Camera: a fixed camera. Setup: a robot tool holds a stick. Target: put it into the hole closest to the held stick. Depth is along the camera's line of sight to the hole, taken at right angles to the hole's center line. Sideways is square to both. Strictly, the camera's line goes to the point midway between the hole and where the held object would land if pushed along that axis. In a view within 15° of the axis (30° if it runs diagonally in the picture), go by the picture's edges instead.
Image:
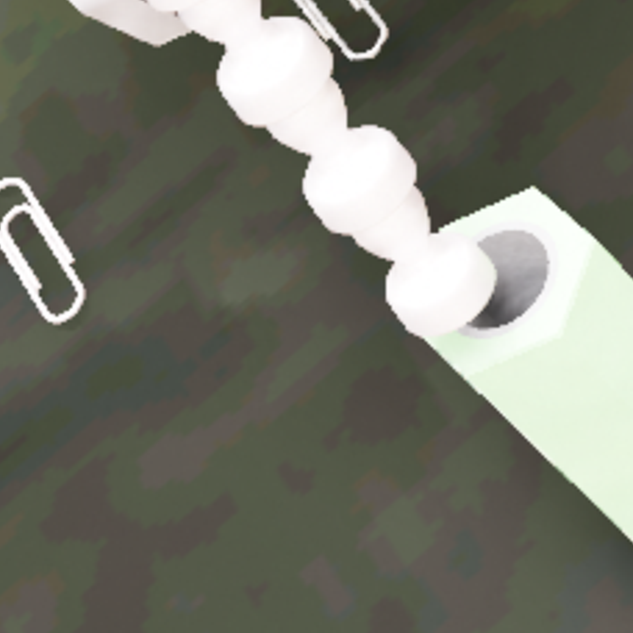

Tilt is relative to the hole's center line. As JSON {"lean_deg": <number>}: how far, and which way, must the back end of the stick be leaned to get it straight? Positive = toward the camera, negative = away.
{"lean_deg": 11}

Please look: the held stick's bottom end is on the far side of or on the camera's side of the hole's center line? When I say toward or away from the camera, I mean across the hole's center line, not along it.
Camera's side

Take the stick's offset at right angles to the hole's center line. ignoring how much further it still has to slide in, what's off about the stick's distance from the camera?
it's too close
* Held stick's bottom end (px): (451,298)
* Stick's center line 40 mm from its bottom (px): (240,27)
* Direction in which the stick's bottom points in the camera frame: [0.50, 0.64, 0.58]
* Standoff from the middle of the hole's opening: 6.8 mm
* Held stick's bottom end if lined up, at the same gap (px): (466,246)
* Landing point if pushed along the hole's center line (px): (483,330)
